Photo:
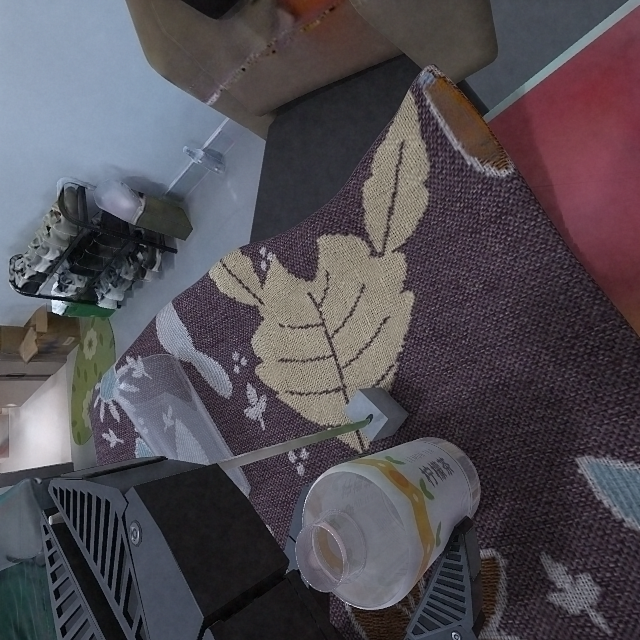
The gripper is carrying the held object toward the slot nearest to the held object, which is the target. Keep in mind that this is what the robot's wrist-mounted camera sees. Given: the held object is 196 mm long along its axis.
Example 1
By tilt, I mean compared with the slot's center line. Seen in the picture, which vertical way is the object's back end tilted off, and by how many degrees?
Down, 2.1°

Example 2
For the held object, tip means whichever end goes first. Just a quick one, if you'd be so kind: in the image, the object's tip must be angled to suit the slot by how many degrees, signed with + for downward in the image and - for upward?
+2.1°

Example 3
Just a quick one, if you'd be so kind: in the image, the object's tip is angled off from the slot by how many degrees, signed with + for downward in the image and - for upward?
-2.1°

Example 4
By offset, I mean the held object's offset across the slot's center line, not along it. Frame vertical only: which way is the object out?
Toward the bottom

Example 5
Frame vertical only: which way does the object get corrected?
Toward the top

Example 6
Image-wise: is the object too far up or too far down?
Too far down

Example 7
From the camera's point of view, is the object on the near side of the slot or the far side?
The near side.

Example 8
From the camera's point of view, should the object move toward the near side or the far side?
Toward the far side.
